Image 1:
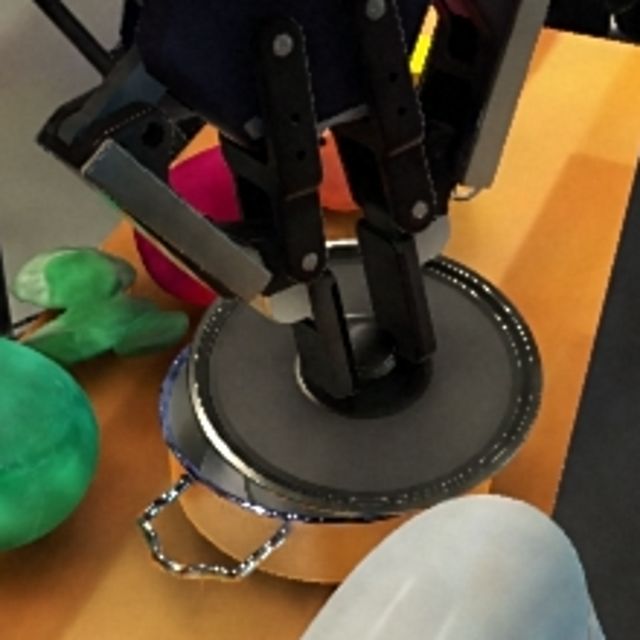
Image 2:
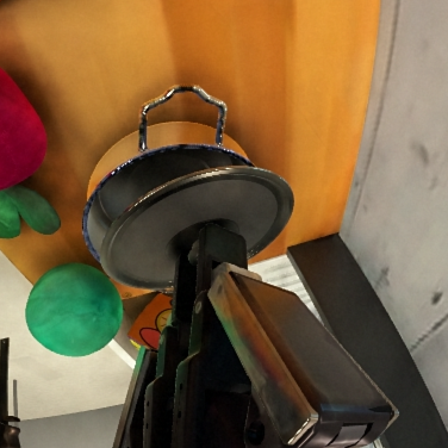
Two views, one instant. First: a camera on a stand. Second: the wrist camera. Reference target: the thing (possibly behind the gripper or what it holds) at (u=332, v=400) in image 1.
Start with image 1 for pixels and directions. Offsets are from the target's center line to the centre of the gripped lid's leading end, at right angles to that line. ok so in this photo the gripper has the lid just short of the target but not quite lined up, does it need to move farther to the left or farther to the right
farther to the left
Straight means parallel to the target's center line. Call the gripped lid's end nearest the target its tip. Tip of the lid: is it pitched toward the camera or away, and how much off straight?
Away, 11°
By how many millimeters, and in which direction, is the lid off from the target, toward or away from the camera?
1 mm toward the camera
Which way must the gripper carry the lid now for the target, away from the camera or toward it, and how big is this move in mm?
Away from the camera, 1 mm.
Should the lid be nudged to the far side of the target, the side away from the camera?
Yes
